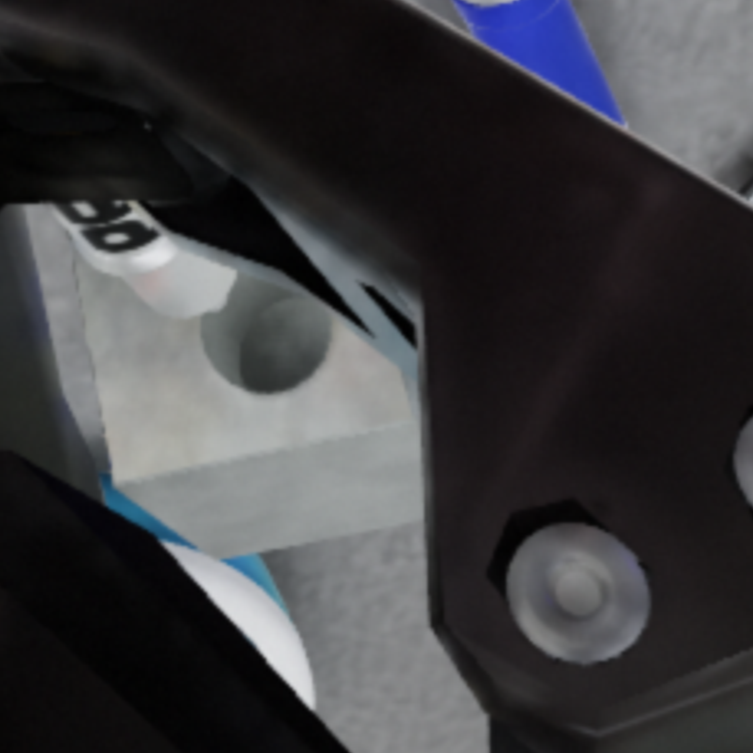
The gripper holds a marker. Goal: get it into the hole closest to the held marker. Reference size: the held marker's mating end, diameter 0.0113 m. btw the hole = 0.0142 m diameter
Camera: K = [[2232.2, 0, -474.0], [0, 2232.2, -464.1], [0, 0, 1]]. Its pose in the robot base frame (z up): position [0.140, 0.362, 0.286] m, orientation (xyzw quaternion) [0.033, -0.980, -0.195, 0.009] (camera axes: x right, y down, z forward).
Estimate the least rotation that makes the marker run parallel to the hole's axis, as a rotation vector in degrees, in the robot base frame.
[-6, -5, 0]

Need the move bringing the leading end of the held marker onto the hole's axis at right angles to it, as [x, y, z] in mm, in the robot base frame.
[-2.6, -0.9, 2.5]

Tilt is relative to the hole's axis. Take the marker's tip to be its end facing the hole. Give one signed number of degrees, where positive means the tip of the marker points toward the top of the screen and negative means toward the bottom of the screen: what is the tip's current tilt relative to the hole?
-7

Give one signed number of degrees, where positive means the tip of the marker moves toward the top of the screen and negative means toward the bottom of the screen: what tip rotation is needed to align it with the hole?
7

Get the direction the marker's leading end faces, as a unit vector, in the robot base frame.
[-0.62, 0.74, -0.25]

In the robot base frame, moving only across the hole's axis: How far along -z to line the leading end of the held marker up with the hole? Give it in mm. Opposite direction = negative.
-2.5

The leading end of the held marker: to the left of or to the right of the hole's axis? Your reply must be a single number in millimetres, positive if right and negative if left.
-3.2

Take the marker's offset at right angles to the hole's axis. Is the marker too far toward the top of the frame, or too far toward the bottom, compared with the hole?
Too far toward the top
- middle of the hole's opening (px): [264, 326]
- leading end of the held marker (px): [217, 301]
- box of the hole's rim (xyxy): [199, 260, 331, 394]
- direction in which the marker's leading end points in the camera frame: [0.57, 0.63, 0.53]
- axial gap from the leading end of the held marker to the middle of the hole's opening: 4.5 mm
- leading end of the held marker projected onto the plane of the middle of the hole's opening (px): [232, 315]
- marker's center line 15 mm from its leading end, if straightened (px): [166, 253]
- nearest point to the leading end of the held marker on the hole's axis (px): [250, 312]
